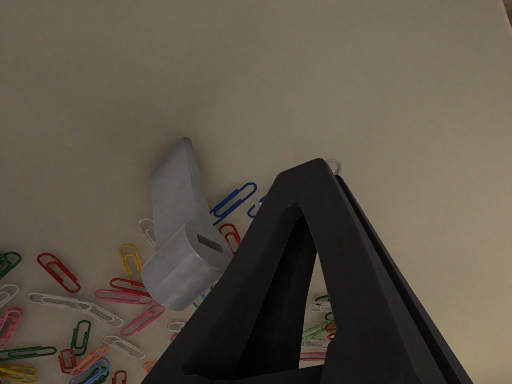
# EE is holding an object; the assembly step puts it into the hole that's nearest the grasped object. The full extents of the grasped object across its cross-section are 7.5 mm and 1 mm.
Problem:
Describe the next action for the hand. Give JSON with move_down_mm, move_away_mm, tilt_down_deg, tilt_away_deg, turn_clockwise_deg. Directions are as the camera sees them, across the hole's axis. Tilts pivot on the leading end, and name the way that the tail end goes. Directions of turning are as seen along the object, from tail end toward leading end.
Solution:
{"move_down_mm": -2.1, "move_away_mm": -1.8, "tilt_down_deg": -12, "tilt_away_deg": 0, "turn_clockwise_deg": -8}
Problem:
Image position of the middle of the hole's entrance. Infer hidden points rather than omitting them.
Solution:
(210, 243)
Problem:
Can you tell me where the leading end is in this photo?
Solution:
(257, 209)
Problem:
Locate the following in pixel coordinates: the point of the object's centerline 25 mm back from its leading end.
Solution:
(331, 165)
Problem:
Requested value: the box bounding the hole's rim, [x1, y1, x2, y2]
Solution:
[197, 234, 222, 253]
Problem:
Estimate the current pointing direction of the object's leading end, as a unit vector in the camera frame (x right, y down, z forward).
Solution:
[-0.80, 0.48, 0.36]
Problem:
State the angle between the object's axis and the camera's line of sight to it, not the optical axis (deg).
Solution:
68 deg
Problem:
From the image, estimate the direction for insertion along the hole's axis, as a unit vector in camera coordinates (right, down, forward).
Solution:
[-0.67, 0.64, 0.38]
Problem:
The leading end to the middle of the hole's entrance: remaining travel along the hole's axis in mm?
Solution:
17.9 mm
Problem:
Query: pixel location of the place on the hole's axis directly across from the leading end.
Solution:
(250, 205)
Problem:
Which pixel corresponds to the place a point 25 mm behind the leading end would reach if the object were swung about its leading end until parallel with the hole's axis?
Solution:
(319, 150)
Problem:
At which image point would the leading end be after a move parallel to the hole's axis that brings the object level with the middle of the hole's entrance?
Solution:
(217, 246)
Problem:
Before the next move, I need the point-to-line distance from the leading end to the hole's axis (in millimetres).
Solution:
2.8 mm
